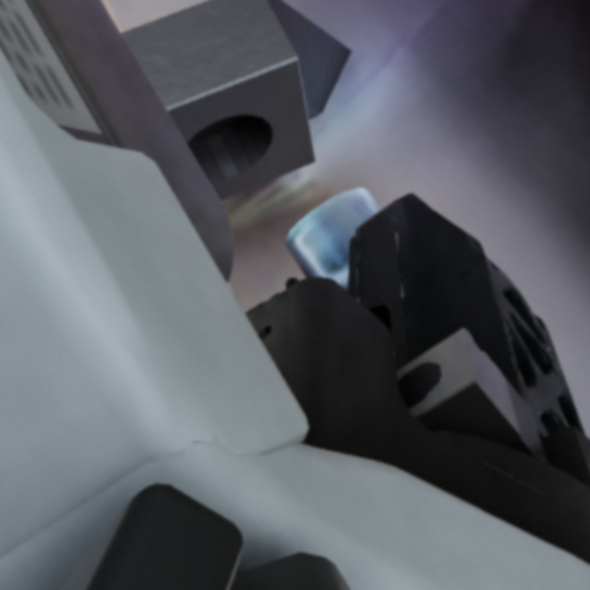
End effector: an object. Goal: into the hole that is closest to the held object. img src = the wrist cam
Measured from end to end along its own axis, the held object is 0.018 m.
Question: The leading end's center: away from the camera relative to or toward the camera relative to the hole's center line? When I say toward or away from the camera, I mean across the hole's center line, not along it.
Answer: Toward
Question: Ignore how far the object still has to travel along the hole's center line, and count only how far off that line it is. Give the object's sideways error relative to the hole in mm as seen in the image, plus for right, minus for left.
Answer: +10.7 mm
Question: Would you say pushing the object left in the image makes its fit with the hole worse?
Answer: No
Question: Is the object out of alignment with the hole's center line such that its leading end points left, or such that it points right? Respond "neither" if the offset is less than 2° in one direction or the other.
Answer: Left
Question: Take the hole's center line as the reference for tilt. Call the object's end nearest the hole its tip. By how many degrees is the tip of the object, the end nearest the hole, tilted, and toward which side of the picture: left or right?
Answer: 7.8° to the left
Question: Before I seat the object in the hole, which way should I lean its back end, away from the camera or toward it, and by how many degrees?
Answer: Toward the camera, by 11.5 degrees.
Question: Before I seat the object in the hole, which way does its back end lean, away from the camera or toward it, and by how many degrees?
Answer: Away from the camera, by 11.5 degrees.
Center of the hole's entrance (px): (226, 149)
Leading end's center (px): (325, 218)
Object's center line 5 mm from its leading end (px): (341, 240)
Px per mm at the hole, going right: 5.3
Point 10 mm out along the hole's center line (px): (245, 190)
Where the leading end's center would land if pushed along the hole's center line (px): (270, 111)
